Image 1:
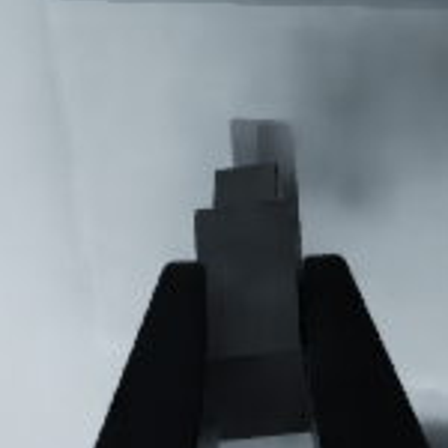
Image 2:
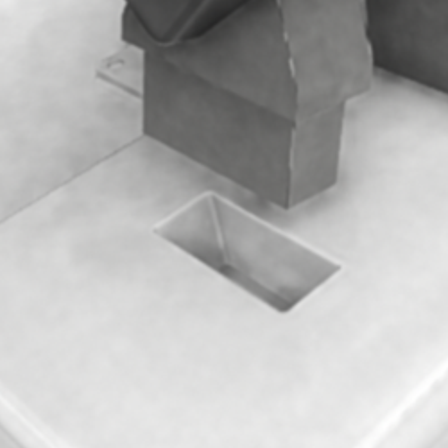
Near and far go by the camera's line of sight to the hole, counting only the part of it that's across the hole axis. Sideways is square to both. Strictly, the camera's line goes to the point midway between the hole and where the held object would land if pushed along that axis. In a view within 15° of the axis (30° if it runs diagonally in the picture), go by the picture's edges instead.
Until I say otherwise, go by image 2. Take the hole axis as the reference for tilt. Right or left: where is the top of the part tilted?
right
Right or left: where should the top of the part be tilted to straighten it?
left
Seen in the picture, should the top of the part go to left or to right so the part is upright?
left
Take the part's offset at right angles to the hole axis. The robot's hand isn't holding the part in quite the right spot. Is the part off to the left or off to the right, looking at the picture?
It's off to the right.
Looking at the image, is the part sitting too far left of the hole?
No
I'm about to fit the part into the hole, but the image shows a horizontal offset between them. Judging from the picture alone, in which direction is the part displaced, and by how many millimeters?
Right, 1.3 mm.
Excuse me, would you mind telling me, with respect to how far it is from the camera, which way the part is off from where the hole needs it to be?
Too far from the camera
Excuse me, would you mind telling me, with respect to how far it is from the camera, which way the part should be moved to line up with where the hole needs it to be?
Nearer the camera
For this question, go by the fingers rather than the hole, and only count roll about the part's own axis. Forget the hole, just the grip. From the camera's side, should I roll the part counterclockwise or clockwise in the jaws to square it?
clockwise
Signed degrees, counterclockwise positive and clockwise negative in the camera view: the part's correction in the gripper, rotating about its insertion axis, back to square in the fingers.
-6°
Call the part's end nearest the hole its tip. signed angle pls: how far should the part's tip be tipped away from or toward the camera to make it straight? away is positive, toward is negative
+5°
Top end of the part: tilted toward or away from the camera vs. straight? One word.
away
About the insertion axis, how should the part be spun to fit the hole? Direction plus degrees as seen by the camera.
CW 5°
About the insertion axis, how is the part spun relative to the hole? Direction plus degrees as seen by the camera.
CCW 5°
